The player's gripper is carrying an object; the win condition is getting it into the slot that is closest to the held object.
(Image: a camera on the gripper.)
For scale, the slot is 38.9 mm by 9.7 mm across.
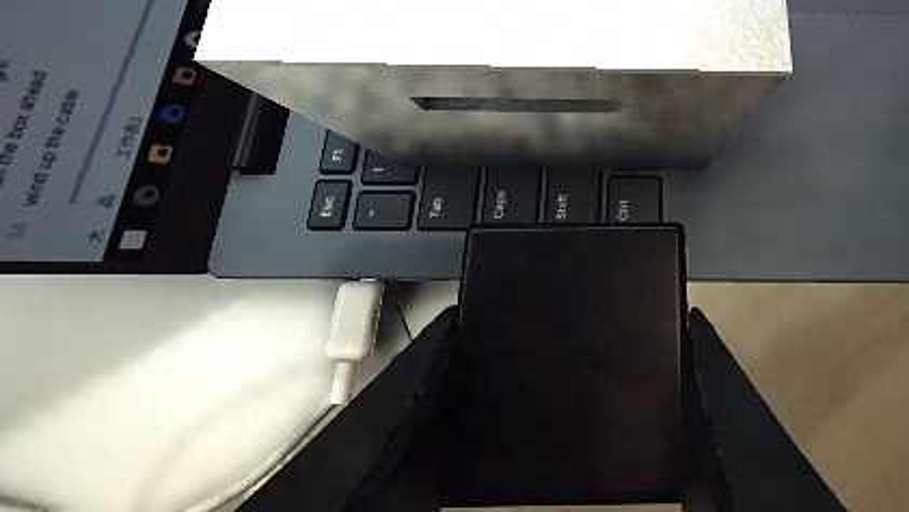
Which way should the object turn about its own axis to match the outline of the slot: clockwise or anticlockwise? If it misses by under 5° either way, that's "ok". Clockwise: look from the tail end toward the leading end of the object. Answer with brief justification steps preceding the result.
Across its leading end, its midline runs from (471, 225) to (683, 224)
Matched to the slot, that would run from (470, 224) to (683, 224)
So it's rolled about 2° anticlockwise
Answer: ok

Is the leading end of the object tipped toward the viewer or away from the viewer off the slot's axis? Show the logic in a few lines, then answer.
If it were straight, the object would be seen about 86° from end-on
It's seen about 83° from end-on
Its tail end leans 86 - 83 = 3° toward the viewer, so its leading end points away from the viewer
Answer: Away

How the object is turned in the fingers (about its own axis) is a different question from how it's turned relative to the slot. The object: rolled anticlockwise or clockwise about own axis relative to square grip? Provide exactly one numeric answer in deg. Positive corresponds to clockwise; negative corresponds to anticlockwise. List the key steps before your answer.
Across its leading end, its midline runs from (471, 225) to (683, 224)
Square in the fingers, that would run from (470, 224) to (683, 224)
So it's rolled about 1° anticlockwise
Answer: -1

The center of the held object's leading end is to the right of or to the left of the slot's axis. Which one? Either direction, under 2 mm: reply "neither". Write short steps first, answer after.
Leading end at (578, 224), slot at (520, 105)
Gap along the axis ≈ 21.6 mm
Pushed straight in, it lands at (583, 107)
Its miss has a component of 63.0 px to the right
Scale that way ≈ 5.3 px/mm
Offset = 63.0 / 5.3 = 11.9 mm
Answer: Right

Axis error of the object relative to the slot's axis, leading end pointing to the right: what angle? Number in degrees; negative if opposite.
0
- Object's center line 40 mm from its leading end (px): (565, 499)
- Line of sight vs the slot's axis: 75°
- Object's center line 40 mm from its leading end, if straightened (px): (566, 494)
